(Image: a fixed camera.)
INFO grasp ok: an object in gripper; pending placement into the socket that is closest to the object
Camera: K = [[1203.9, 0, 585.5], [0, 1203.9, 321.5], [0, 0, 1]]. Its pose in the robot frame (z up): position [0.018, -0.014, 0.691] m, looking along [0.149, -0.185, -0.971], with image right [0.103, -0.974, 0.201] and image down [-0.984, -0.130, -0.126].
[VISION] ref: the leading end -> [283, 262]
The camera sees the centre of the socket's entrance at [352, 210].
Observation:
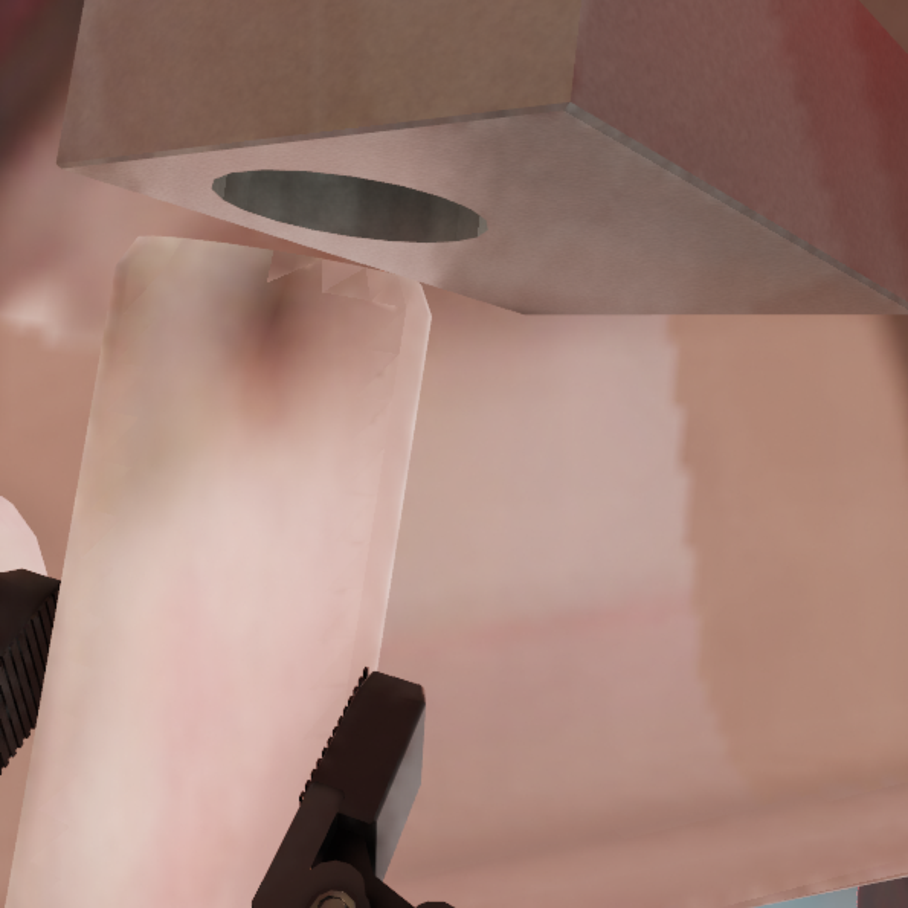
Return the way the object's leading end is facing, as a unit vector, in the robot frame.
[1.00, -0.02, 0.10]

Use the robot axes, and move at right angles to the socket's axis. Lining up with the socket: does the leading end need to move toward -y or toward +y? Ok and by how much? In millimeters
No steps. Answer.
-y, 7.5 mm

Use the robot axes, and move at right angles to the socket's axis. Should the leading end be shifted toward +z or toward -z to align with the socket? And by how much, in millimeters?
-z, 21.3 mm

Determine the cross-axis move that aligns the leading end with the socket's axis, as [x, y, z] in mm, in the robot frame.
[0.0, -7.5, -21.3]

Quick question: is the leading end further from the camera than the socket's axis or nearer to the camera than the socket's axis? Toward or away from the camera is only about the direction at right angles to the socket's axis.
nearer

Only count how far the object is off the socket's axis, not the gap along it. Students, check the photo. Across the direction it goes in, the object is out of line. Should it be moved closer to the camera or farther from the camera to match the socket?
Farther
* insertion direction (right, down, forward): [0.10, -0.98, 0.15]
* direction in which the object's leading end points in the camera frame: [0.14, -0.99, 0.06]

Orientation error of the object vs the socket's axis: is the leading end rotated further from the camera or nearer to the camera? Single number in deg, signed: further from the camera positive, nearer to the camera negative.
-6

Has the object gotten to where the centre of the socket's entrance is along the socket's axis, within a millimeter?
no
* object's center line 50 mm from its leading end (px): [220, 652]
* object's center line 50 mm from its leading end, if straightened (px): [226, 660]
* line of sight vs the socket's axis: 78°

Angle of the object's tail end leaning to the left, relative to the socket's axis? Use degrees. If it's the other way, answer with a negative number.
1
